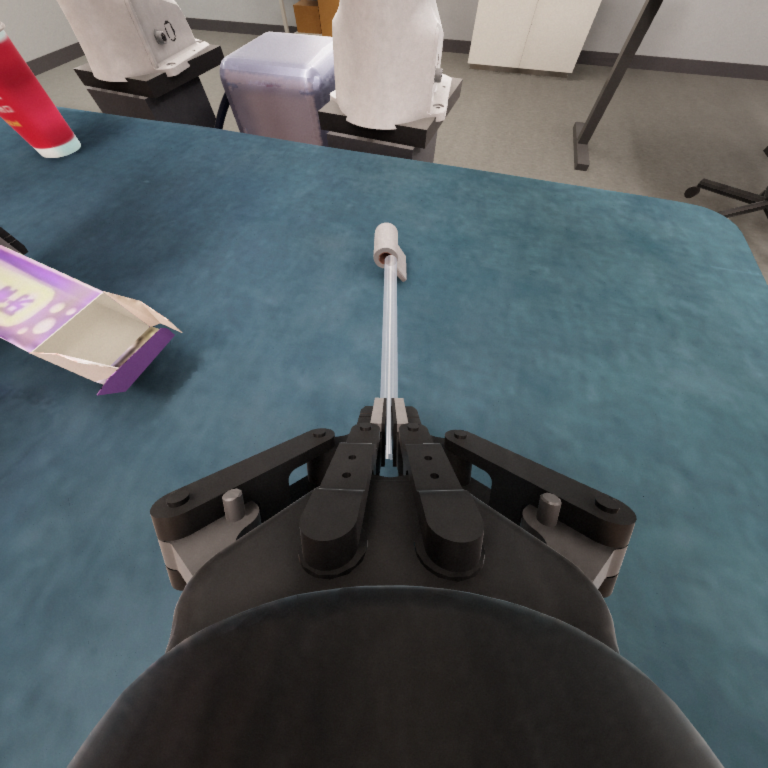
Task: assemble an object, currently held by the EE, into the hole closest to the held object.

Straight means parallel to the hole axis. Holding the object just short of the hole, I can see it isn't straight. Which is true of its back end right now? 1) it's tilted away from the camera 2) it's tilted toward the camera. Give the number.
2

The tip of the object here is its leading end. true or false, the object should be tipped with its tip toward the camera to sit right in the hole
true

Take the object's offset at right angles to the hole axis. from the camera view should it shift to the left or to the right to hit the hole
to the left

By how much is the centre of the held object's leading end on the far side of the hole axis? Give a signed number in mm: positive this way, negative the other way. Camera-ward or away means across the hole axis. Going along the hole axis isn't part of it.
0.3

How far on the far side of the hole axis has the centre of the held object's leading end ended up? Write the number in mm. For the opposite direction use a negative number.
0.3

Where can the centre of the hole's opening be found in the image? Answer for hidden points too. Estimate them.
(385, 258)

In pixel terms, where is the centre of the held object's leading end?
(390, 260)

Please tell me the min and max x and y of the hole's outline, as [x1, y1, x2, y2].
[379, 252, 392, 263]

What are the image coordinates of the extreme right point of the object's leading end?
(396, 260)

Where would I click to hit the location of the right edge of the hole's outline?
(392, 258)

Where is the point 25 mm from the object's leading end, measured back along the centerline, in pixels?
(390, 277)

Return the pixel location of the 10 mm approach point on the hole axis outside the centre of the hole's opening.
(385, 266)

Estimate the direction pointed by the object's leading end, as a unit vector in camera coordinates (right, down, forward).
[0.02, -0.84, 0.55]

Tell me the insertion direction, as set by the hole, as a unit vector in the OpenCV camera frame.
[0.02, -0.89, 0.46]

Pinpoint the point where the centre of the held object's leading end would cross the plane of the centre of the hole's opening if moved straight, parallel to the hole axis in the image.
(390, 258)

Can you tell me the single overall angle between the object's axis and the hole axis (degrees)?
6
